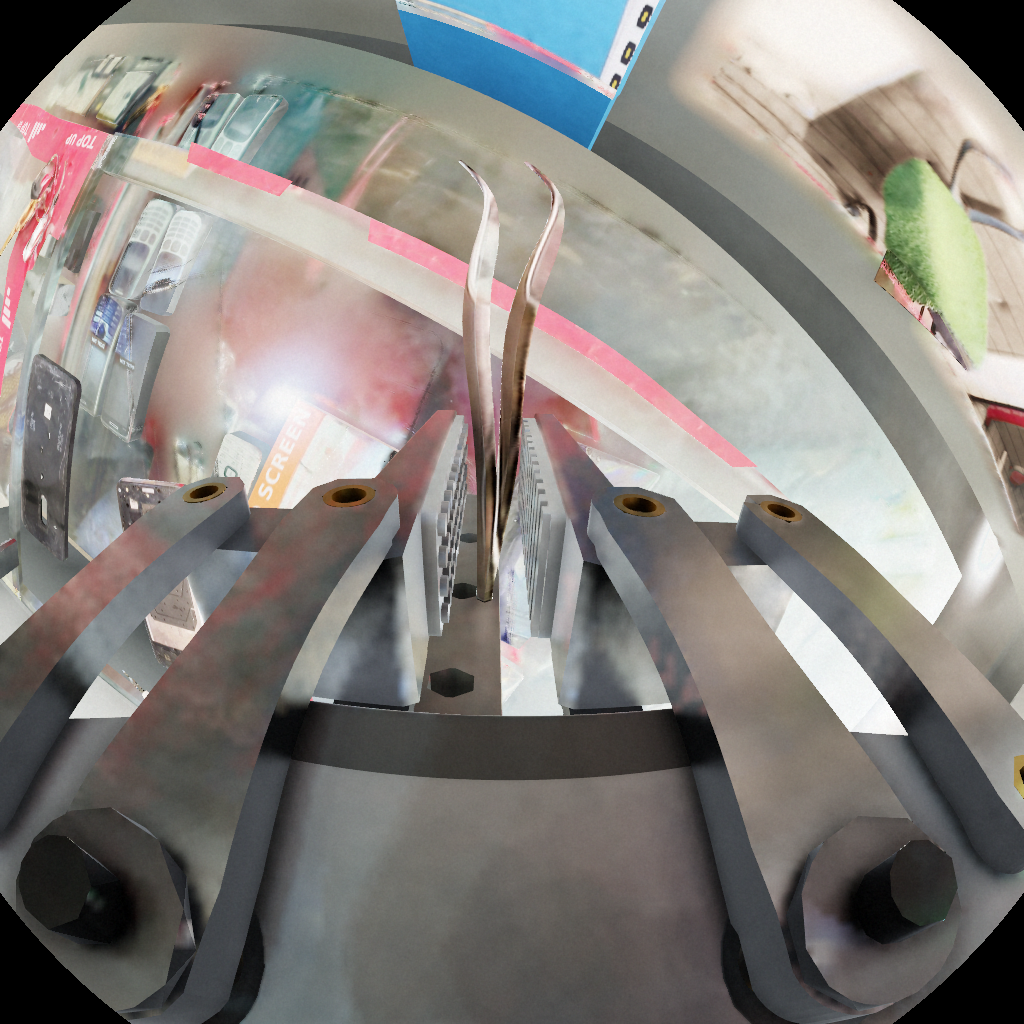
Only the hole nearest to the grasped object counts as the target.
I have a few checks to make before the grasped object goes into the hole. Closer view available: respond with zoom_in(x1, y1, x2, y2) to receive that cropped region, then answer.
zoom_in(370, 500, 530, 660)
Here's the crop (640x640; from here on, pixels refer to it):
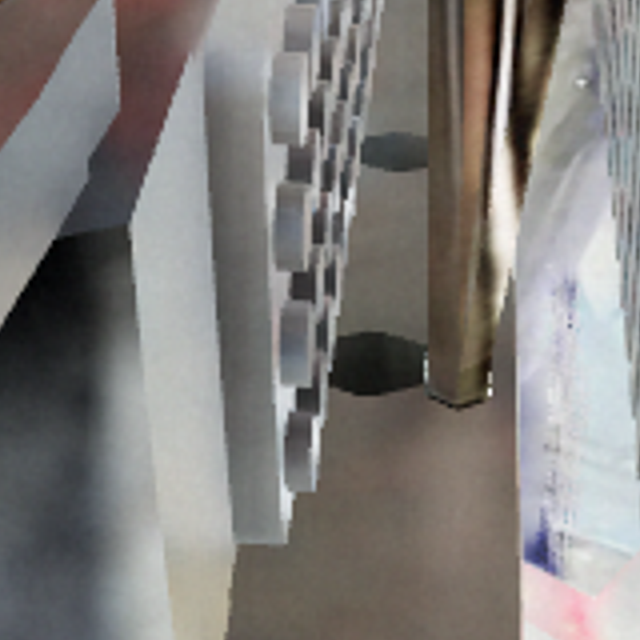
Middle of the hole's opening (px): (370, 362)
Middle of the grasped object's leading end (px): (456, 388)
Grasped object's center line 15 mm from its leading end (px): (467, 225)
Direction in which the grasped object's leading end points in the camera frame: [-0.09, 0.87, 0.49]
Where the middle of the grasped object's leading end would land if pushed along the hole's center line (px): (456, 403)

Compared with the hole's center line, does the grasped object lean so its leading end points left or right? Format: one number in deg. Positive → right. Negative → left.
-1

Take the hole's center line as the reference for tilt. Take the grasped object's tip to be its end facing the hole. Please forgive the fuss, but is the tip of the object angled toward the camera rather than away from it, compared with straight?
No

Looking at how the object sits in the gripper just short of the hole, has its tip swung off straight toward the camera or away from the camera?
Its tip has swung 10° away from the camera.

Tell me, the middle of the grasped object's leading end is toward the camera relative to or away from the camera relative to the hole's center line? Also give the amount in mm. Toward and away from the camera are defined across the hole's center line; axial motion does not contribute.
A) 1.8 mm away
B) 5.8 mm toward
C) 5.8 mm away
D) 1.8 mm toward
B

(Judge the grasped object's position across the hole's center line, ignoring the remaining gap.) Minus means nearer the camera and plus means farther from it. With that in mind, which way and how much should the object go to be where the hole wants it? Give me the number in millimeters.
+5.8 mm

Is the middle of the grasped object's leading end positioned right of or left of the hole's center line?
Right

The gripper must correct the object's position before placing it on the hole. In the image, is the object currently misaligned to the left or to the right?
To the right
